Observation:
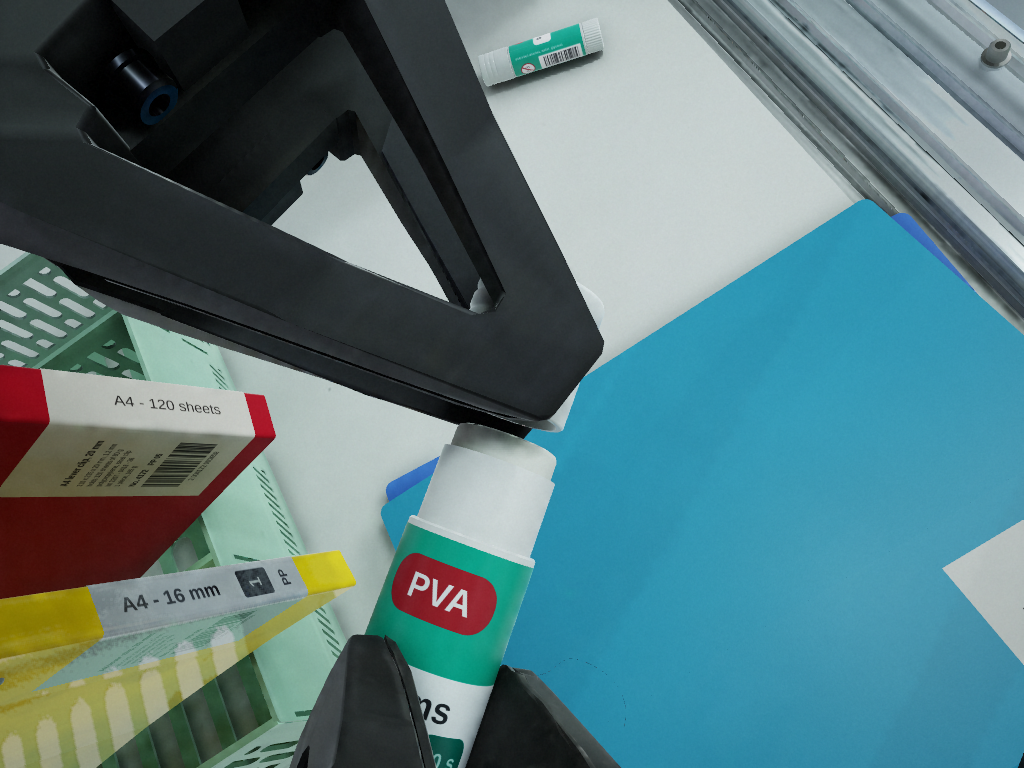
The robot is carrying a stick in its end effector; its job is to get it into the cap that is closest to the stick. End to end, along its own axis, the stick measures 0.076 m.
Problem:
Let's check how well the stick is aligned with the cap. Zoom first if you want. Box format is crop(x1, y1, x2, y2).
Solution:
crop(320, 298, 790, 768)
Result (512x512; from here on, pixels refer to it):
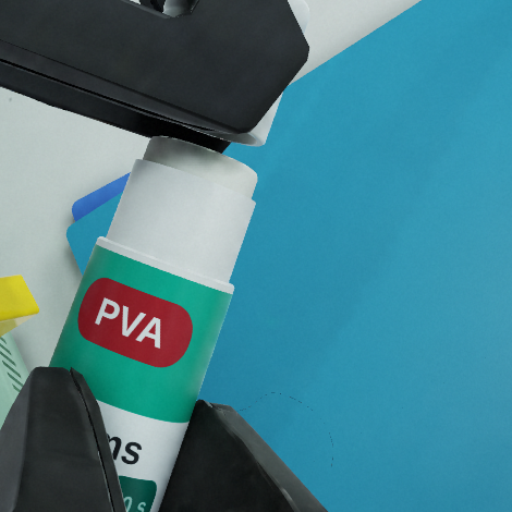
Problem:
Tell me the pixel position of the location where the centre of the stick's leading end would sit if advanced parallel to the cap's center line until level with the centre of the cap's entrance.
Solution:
(215, 128)
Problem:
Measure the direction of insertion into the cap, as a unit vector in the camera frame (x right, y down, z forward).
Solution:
[0.34, -0.92, 0.18]
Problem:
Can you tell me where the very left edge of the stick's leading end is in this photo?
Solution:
(151, 134)
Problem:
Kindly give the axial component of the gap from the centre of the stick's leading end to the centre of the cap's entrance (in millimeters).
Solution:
3.9
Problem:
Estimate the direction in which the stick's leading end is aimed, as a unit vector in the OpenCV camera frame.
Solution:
[0.34, -0.92, 0.19]
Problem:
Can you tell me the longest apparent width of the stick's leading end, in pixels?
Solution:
115
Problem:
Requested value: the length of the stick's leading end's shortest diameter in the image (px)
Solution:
14
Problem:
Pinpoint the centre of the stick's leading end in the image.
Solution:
(205, 154)
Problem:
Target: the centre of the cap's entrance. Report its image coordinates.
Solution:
(196, 120)
